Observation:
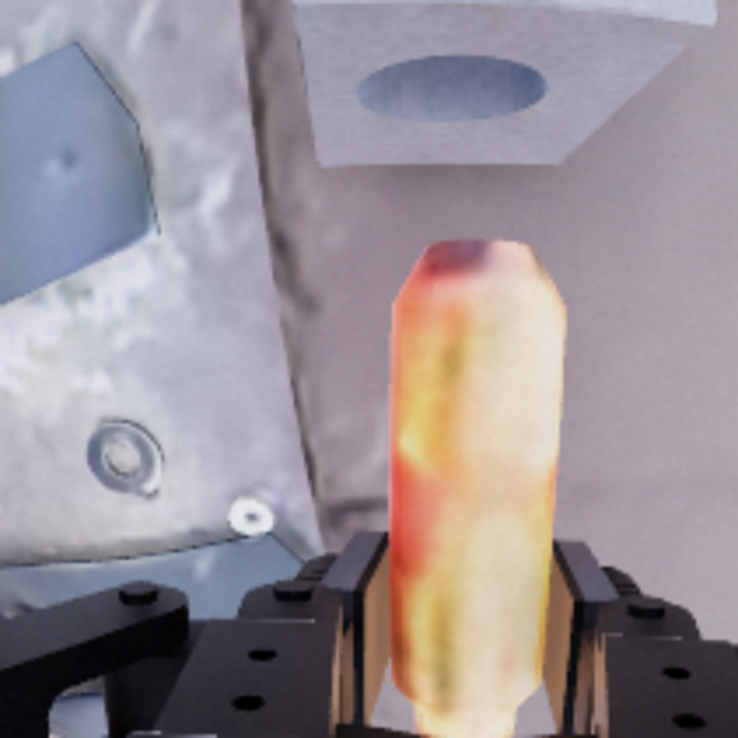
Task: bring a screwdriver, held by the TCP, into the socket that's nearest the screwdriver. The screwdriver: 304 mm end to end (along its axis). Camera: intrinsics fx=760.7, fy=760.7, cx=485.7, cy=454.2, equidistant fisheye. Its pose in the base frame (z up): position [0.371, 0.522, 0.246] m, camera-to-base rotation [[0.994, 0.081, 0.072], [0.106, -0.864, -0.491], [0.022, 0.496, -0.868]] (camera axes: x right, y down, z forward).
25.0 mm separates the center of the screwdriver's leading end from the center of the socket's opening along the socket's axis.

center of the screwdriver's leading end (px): (481, 248)
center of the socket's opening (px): (451, 92)
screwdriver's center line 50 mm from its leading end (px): (468, 552)
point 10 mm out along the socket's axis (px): (453, 151)
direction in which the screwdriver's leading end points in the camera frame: [0.04, -0.99, -0.12]
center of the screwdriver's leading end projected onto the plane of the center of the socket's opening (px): (475, 103)
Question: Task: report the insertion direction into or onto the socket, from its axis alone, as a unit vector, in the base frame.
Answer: [-0.13, 0.91, -0.38]
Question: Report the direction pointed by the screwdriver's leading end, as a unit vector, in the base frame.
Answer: [-0.05, 0.92, -0.38]
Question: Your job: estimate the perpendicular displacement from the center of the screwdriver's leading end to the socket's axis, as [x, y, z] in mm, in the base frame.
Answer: [-4.0, 1.7, 5.3]
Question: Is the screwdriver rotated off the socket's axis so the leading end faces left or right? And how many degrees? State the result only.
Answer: right, 4°
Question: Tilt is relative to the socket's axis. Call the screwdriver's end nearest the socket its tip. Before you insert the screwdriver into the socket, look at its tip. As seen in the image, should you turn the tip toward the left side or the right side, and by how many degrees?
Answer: The left side, 4 degrees
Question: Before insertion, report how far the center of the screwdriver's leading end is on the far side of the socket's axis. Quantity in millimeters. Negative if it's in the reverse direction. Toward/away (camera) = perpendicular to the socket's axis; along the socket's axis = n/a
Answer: 5.7
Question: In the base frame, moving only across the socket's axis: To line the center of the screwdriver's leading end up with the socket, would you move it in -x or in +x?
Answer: -x
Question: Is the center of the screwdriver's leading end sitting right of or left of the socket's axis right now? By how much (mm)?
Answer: right, 3.8 mm
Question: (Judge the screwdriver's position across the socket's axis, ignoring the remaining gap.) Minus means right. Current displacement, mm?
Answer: -3.8 mm
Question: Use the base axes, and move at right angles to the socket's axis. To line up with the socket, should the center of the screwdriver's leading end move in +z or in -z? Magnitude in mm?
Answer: +z, 5.3 mm
